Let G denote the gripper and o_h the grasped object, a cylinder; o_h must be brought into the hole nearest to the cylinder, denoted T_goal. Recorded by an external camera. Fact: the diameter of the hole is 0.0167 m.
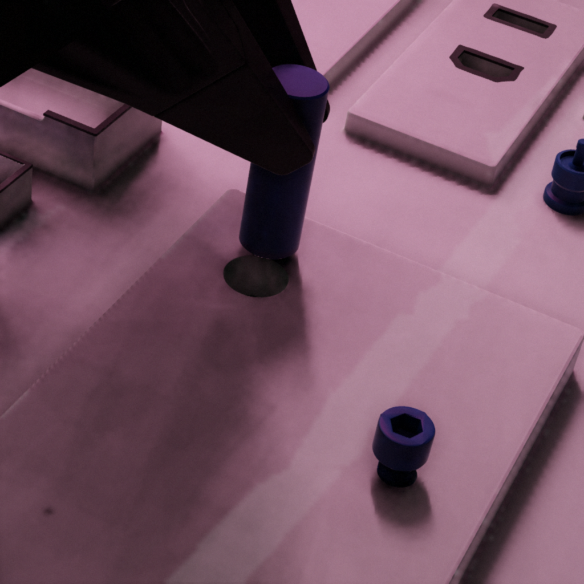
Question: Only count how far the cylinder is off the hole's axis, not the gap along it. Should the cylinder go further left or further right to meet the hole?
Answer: left
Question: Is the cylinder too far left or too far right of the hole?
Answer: right
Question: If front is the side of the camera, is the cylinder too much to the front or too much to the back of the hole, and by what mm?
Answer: Too much to the back, 10.6 mm.
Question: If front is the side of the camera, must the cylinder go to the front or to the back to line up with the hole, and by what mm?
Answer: To the front, 10.6 mm.
